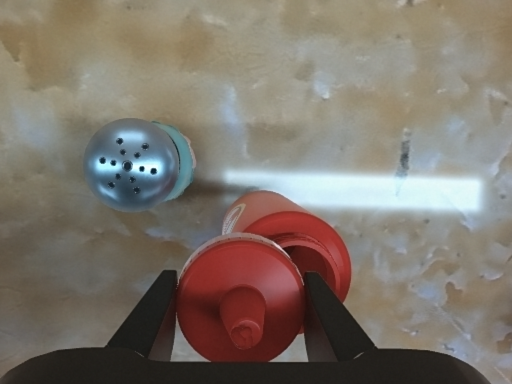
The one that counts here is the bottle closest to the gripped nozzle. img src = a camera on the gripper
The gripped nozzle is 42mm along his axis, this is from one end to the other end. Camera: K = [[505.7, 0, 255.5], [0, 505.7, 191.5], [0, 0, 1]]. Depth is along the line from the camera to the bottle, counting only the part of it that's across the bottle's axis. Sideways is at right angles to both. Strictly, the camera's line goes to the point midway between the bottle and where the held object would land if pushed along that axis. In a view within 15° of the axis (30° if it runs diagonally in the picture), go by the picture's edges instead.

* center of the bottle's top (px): [296, 285]
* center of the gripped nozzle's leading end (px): [239, 292]
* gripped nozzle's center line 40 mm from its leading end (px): [247, 338]
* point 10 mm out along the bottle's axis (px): [301, 293]
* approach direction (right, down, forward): [-0.08, -0.07, 0.99]
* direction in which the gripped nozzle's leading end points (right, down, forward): [-0.08, -0.08, 0.99]
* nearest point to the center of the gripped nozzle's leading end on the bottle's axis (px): [299, 291]
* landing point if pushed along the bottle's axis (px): [238, 286]
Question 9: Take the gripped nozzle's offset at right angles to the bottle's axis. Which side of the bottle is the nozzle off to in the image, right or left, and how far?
Left, 18.1 mm
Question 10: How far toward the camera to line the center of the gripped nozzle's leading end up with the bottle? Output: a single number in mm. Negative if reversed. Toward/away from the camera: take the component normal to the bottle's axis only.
-6.8
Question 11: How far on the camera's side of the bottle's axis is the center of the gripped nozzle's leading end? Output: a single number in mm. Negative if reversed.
6.8
